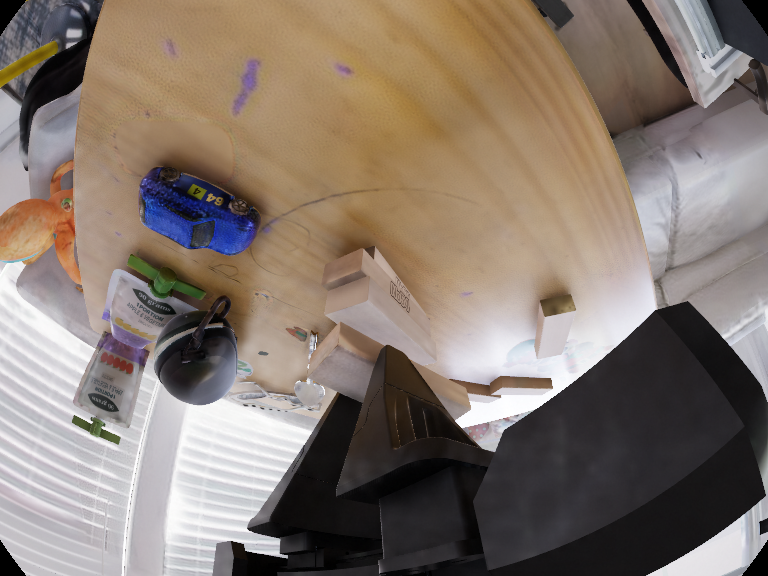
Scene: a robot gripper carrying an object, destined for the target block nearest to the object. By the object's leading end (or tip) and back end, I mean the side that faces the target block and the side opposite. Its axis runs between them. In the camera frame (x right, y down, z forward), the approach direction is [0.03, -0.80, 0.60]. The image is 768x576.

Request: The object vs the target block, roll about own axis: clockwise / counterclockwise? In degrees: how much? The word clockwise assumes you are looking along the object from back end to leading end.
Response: Counterclockwise, 20°
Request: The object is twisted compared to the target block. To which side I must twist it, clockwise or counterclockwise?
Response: Clockwise
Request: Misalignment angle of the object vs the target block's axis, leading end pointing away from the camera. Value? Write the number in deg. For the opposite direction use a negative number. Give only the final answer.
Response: 20
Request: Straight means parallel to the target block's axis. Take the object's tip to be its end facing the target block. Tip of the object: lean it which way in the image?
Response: Right
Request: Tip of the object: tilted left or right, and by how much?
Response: Left by 4°
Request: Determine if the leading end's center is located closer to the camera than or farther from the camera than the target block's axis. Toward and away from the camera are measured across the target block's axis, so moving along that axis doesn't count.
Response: Closer
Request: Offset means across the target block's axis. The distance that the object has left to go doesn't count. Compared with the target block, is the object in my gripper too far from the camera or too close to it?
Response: It's too close to the camera.
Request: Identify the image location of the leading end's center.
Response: [394, 373]
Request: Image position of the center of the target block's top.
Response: [387, 342]
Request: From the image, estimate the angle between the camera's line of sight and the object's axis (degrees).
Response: 48°
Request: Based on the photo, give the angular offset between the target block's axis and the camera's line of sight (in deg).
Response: 63°
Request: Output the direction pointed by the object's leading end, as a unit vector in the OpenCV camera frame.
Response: [-0.04, -0.54, 0.84]
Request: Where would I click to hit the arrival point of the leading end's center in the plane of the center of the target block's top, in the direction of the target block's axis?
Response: [394, 332]
